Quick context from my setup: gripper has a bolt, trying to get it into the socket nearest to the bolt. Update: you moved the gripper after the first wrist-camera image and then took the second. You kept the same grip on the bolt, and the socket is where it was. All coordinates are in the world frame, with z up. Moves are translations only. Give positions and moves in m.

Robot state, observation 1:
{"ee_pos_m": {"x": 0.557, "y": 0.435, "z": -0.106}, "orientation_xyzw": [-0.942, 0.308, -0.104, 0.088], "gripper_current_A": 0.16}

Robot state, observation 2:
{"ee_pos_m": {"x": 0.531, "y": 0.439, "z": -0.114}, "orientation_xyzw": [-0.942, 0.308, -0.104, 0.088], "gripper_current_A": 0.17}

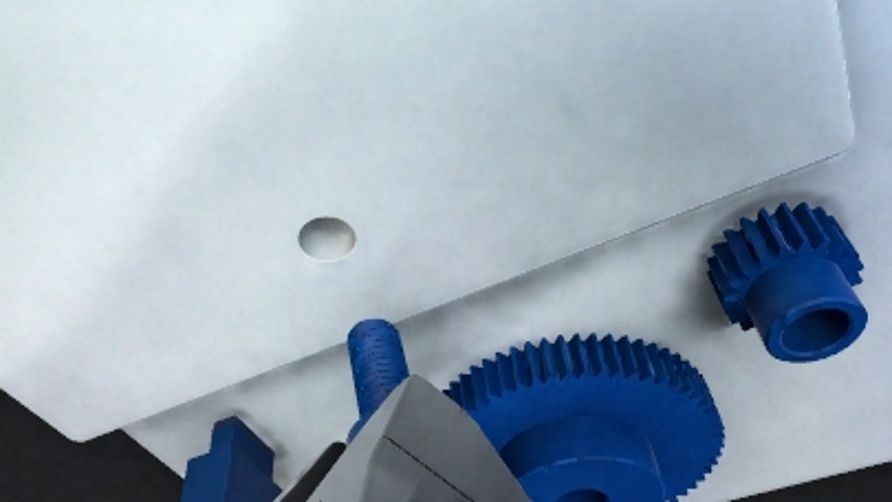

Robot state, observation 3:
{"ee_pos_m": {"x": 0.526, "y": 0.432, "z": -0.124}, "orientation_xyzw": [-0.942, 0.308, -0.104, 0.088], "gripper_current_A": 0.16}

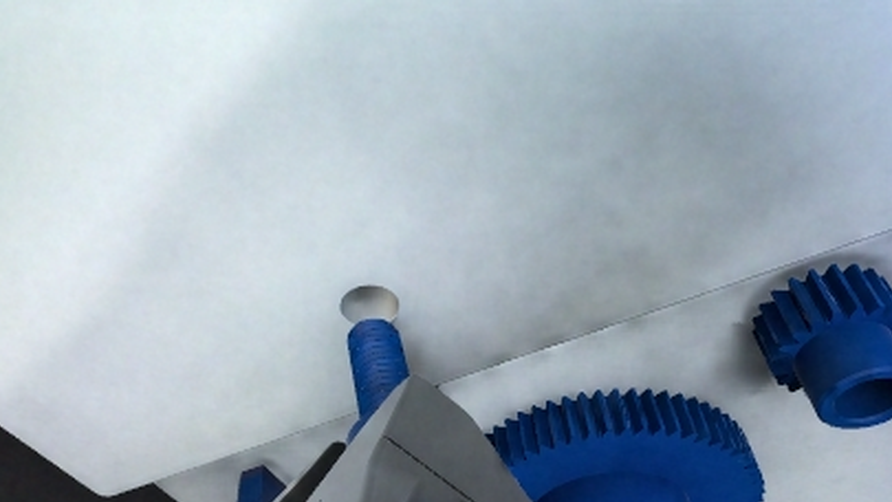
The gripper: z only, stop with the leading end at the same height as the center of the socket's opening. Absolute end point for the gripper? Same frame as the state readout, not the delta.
{"x": 0.526, "y": 0.432, "z": -0.127}
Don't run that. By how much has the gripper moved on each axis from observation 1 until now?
{"x": -0.031, "y": -0.003, "z": -0.018}
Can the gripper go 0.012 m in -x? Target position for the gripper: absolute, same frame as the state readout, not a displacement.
{"x": 0.514, "y": 0.432, "z": -0.124}
